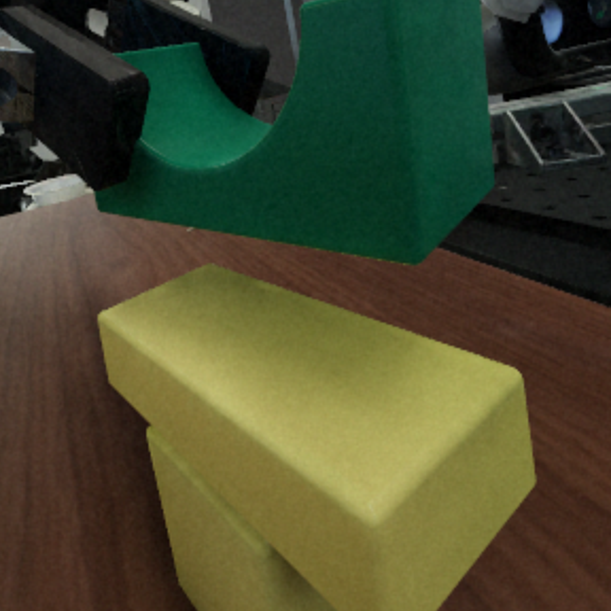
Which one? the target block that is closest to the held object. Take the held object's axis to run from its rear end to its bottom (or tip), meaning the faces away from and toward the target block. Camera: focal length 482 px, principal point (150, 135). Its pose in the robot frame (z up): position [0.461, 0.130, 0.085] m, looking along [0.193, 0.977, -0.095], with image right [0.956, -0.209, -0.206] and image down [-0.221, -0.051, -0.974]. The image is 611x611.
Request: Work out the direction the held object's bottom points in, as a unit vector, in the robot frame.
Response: [-0.02, 0.04, -1.00]

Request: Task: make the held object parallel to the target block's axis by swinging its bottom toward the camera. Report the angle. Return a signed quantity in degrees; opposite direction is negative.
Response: 2

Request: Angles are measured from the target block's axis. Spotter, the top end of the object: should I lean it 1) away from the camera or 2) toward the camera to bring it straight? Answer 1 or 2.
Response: 1

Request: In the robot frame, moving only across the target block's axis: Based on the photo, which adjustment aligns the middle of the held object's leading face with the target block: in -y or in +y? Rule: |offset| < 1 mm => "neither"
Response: -y

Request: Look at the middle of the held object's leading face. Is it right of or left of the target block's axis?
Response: right

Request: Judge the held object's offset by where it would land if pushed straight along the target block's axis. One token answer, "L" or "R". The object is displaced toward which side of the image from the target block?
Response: R

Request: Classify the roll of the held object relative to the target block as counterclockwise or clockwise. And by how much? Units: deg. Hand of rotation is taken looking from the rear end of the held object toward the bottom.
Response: counterclockwise, 10°

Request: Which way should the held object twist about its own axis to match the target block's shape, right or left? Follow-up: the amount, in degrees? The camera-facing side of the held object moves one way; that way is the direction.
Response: left, 10°

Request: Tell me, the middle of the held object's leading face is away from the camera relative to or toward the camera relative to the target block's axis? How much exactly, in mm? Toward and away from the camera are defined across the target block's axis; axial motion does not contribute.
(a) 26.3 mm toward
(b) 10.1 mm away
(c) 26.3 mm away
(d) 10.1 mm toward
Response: b

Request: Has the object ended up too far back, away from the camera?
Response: Yes

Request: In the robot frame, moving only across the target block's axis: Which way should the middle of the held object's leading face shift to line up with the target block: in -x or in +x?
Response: -x

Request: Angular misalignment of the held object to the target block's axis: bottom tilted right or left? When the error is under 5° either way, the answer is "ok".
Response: ok
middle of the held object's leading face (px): (264, 203)
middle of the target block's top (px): (253, 333)
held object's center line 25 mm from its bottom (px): (240, 57)
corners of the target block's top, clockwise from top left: (91, 314), (209, 260), (525, 364), (369, 522)
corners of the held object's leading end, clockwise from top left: (96, 213), (195, 173), (499, 189), (421, 271)
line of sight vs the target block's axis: 61°
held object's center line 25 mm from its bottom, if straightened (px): (236, 57)
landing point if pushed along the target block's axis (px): (282, 298)
